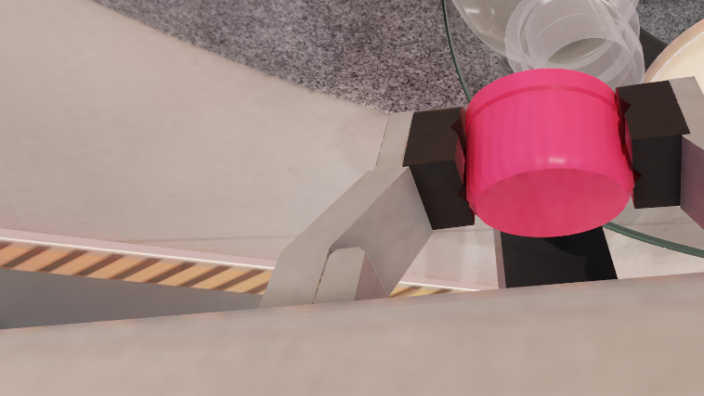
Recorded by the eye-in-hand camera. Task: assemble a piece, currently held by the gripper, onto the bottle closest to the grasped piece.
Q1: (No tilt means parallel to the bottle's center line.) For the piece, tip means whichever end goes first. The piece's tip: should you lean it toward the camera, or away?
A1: away
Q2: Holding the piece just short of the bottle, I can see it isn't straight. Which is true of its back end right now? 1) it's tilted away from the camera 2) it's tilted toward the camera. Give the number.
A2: 1
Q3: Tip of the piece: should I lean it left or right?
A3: Left.
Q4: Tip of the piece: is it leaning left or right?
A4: Right.
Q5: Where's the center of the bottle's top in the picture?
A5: (587, 80)
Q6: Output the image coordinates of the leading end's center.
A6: (542, 117)
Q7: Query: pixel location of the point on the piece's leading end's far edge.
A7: (558, 155)
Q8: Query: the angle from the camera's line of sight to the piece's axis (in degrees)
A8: 55.4
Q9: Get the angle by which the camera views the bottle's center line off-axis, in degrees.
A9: 37.8
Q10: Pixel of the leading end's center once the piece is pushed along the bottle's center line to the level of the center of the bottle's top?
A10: (535, 88)
